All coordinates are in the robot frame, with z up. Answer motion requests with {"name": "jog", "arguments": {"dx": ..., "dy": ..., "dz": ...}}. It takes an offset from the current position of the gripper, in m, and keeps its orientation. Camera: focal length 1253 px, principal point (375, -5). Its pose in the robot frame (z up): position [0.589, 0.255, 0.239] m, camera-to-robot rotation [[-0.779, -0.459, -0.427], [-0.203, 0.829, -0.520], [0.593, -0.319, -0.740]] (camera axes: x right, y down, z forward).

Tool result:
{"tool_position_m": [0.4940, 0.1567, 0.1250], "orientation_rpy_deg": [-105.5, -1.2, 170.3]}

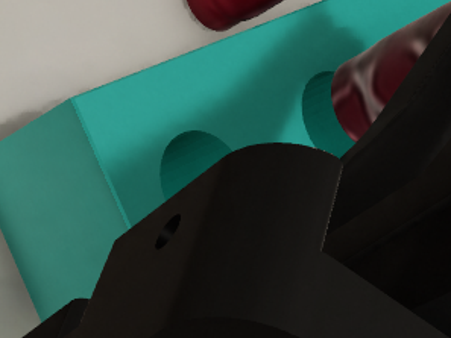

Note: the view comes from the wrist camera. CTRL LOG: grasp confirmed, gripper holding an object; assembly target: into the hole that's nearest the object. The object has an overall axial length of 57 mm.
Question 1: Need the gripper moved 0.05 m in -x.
{"name": "jog", "arguments": {"dx": -0.0500, "dy": 0.0000, "dz": 0.0000}}
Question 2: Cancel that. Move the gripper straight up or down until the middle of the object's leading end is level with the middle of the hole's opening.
{"name": "jog", "arguments": {"dx": 0.0000, "dy": 0.0000, "dz": -0.0039}}
